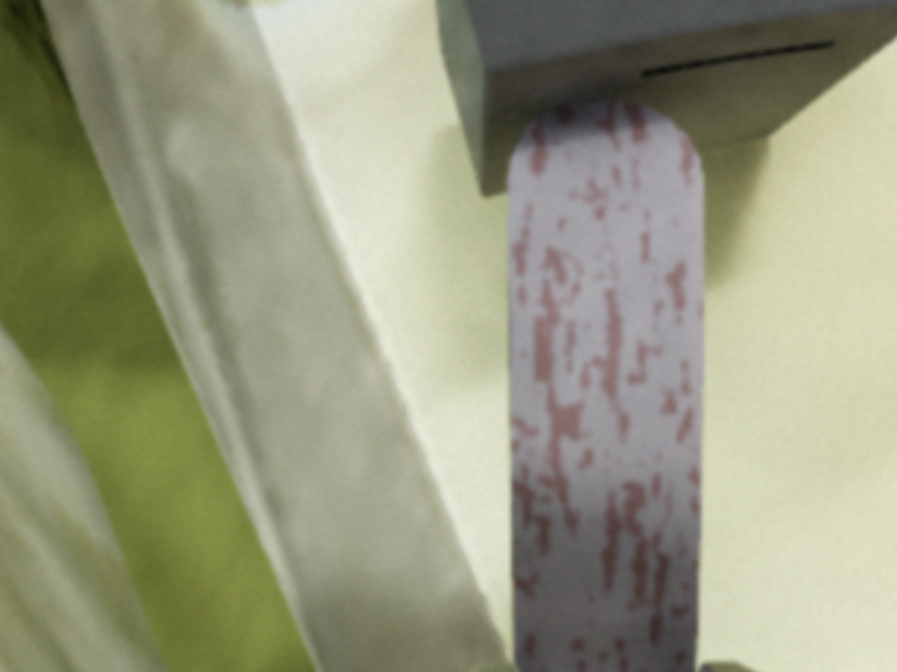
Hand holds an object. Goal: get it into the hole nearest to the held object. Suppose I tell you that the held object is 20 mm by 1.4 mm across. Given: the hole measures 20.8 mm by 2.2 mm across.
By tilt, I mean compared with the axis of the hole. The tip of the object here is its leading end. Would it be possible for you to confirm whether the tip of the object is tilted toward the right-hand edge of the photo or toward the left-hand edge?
It is tilted toward the right-hand edge.
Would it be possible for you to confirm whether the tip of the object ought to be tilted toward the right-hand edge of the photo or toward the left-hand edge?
It ought to be tilted toward the left-hand edge.
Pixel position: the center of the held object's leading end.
(606, 101)
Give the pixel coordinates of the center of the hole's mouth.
(740, 57)
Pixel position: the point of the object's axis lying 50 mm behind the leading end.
(606, 580)
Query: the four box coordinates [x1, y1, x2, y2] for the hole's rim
[639, 40, 838, 77]
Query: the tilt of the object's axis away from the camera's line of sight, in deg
76°
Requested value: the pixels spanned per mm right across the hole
9.9
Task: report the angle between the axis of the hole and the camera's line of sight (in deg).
76°
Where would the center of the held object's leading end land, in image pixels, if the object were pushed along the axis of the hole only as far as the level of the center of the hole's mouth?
(603, 91)
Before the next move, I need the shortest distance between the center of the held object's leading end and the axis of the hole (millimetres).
14.3 mm
